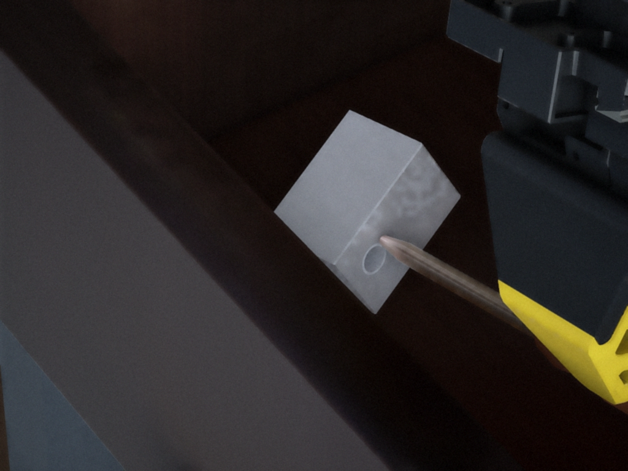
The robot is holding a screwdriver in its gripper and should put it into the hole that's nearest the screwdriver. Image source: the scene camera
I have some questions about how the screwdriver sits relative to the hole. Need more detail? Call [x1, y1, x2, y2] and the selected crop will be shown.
[320, 180, 450, 310]
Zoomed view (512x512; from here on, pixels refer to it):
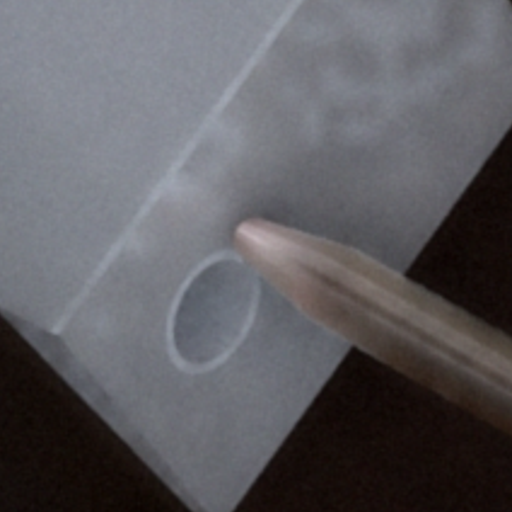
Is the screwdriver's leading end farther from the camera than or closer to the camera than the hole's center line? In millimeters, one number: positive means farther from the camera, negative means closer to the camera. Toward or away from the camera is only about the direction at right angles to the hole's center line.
-2.3
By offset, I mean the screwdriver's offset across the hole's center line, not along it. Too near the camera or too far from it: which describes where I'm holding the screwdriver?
Too near the camera.
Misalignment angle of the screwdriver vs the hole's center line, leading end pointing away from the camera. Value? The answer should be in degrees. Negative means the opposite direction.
8.2
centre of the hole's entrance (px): (213, 311)
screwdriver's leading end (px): (249, 237)
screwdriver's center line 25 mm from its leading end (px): (467, 361)
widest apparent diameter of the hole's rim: 112 px
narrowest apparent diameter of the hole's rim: 68 px
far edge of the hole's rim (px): (243, 326)
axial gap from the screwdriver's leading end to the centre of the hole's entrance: 1.7 mm
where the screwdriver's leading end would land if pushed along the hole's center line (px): (232, 228)
